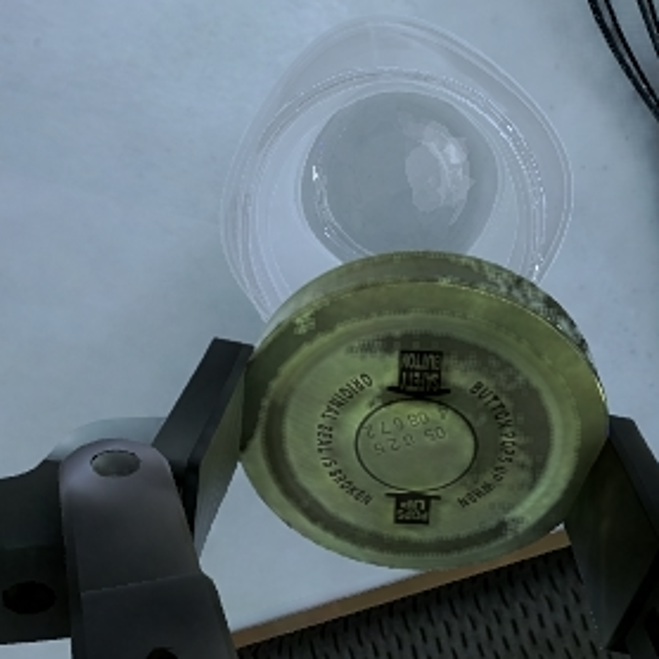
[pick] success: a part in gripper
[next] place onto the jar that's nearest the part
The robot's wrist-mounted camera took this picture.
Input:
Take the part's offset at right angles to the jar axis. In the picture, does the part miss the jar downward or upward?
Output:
It misses downward in the picture.
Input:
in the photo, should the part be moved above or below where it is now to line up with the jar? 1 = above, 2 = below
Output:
1
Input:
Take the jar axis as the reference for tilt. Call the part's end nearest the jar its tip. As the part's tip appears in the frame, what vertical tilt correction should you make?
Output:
Tip tilted down
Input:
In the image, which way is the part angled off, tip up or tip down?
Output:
Tip up
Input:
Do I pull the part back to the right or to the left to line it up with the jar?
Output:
left
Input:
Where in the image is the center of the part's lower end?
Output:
(418, 414)
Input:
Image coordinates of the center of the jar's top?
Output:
(389, 243)
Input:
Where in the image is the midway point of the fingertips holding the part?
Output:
(416, 409)
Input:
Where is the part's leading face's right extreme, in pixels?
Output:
(595, 419)
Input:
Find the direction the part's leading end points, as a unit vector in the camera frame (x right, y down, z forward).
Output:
[0.06, -0.60, 0.80]
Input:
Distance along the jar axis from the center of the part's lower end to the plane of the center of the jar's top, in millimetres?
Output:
Unclear from nearly end-on: roughly 4 to 18 mm. A side view would settle it.
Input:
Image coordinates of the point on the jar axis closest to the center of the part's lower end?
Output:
(387, 255)
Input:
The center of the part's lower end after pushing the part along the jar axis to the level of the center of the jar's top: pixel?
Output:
(417, 387)
